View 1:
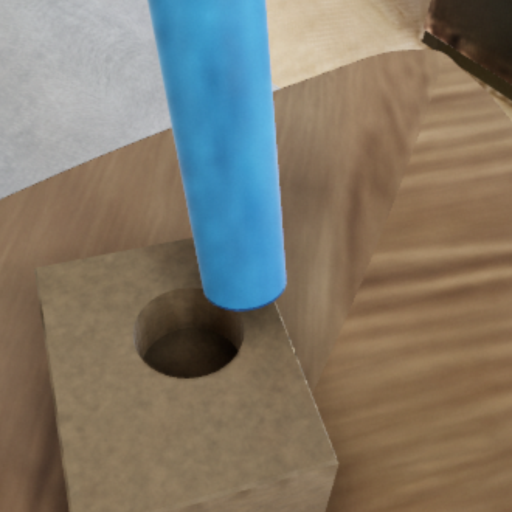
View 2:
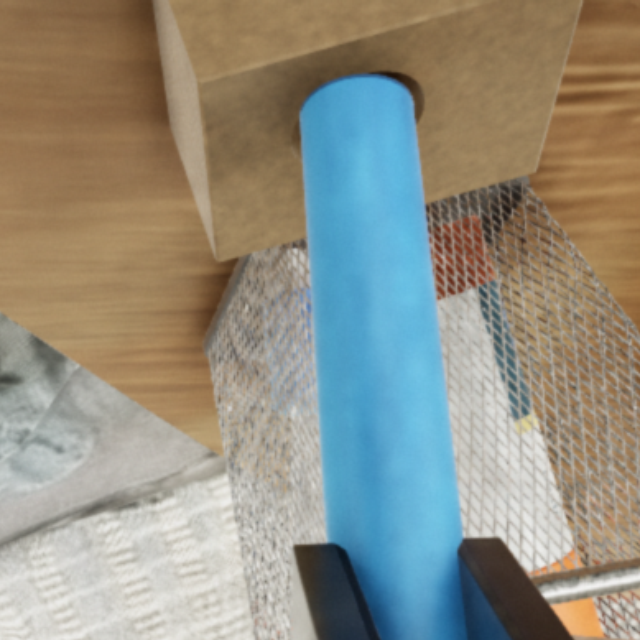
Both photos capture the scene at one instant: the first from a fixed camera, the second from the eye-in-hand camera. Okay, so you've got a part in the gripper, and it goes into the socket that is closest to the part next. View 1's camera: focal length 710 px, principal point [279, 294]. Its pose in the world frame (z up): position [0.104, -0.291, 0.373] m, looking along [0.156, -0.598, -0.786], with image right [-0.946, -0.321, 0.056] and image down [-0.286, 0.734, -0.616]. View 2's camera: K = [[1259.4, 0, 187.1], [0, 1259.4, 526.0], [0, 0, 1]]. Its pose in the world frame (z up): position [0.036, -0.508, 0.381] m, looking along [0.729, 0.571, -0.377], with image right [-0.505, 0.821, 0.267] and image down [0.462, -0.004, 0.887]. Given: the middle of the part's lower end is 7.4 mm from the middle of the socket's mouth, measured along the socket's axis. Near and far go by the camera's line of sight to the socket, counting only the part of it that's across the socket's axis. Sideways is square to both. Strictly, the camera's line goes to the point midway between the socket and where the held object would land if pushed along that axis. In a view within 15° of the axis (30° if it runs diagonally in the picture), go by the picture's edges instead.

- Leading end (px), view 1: [244, 283]
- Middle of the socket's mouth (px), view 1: [188, 330]
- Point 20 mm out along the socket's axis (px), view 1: [184, 268]
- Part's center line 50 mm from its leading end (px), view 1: [212, 41]
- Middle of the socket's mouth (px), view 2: [357, 123]
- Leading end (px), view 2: [356, 111]
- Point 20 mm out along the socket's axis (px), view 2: [398, 221]
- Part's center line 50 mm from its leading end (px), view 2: [383, 413]
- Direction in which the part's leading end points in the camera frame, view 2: [-0.03, -0.95, 0.32]
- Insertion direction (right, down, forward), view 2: [-0.27, -0.89, 0.38]
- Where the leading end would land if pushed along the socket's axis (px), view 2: [340, 74]
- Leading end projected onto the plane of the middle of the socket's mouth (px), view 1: [244, 305]
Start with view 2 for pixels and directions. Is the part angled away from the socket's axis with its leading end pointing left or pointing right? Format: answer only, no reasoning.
Right
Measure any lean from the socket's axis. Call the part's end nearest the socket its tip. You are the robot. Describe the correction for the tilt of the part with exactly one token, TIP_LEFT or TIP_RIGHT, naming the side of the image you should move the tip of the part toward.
TIP_LEFT
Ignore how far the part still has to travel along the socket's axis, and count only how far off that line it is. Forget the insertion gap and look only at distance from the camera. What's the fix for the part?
Move it away from the camera.
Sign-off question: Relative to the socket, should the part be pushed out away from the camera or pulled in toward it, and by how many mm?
Out away from the camera, 13.2 mm
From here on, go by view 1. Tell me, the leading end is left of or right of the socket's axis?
Right
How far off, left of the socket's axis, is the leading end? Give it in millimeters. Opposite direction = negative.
-11.7
